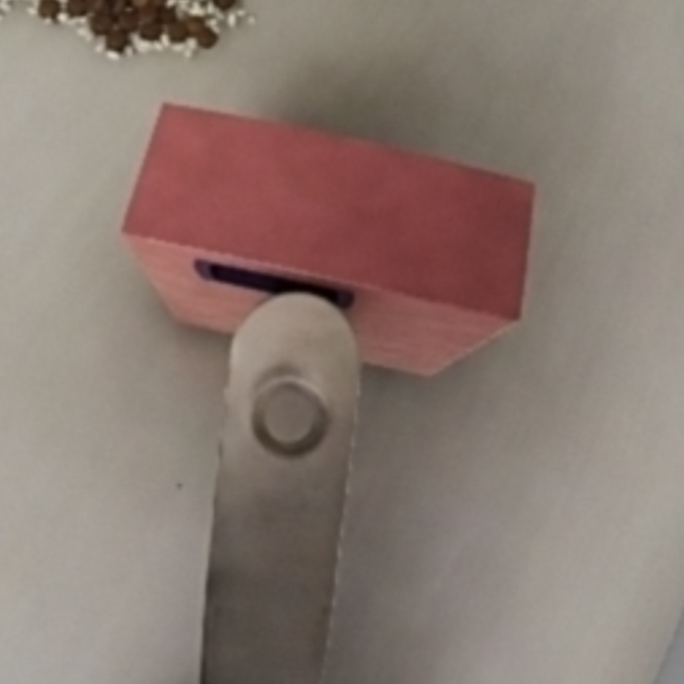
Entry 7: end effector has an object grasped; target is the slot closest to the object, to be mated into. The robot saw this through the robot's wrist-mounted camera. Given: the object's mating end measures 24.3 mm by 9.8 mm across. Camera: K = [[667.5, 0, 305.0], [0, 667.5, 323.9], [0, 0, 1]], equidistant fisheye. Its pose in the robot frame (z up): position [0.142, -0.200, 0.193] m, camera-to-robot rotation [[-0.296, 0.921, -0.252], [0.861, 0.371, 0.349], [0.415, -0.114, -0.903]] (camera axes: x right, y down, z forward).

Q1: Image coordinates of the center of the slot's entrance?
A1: (273, 284)
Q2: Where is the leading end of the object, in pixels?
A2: (303, 293)
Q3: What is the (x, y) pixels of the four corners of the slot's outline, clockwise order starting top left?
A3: (207, 262), (340, 291), (335, 305), (212, 279)
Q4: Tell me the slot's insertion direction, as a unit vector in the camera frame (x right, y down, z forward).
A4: [0.21, -0.95, 0.22]
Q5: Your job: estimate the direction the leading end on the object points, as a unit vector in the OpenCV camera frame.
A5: [0.11, -0.99, 0.12]
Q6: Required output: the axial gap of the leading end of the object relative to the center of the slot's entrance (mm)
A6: 2.6 mm
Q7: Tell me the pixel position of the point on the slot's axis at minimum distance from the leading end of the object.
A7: (270, 297)
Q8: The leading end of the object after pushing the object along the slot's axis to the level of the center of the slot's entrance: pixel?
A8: (306, 280)
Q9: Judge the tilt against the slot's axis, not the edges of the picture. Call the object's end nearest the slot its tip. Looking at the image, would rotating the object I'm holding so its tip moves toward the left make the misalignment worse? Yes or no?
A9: Yes
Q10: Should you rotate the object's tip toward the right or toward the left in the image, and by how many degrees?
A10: Toward the right, 6°
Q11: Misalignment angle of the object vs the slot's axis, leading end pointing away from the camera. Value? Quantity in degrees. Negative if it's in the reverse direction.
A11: -5
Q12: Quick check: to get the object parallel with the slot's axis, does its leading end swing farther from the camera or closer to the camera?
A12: Farther
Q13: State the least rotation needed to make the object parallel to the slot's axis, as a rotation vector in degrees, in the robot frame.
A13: [0, -3, -8]
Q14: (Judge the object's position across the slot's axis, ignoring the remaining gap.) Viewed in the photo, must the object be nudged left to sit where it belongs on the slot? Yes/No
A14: Yes
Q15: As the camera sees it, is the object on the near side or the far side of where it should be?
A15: the near side
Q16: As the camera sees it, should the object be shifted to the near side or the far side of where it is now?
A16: the far side
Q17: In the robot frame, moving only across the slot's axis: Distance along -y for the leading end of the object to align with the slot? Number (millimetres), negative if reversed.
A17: 2.7
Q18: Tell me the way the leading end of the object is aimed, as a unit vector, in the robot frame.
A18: [-0.97, -0.23, 0.05]
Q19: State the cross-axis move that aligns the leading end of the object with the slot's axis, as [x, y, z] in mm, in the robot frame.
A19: [0.3, -2.7, -9.9]
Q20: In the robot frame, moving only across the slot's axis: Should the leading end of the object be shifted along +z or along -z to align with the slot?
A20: -z
